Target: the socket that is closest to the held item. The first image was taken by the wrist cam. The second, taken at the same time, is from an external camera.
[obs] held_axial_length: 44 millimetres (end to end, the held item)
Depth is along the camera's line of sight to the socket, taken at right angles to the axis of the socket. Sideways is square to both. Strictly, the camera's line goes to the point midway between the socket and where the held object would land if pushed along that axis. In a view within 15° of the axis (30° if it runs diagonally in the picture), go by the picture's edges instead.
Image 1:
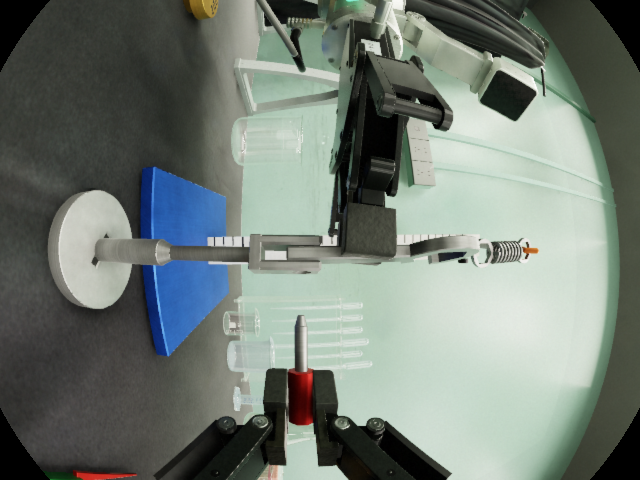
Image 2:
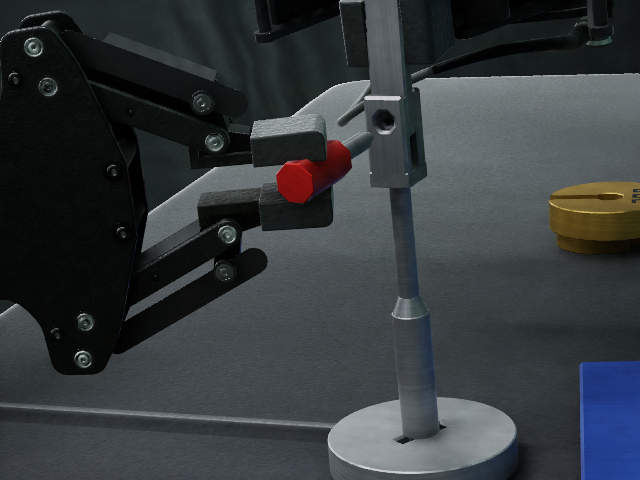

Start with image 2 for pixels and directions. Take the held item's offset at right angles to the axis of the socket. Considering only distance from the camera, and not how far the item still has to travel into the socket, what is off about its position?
It is too close to the camera

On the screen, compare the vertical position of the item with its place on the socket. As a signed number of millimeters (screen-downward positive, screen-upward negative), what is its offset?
+2 mm
